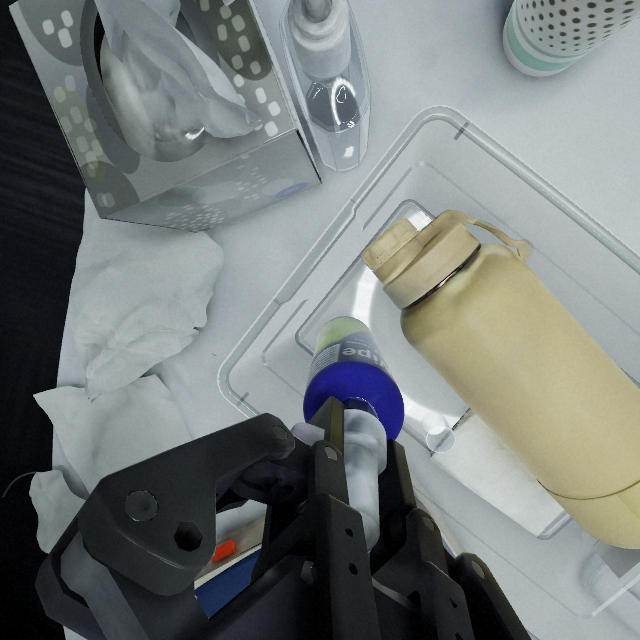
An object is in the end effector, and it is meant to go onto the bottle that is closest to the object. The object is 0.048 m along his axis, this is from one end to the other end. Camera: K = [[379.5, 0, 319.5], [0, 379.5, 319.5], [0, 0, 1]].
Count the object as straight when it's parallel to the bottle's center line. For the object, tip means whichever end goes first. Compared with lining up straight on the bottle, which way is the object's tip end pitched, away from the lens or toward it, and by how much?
Toward the lens, 12°

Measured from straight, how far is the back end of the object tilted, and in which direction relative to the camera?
12°, away from the camera
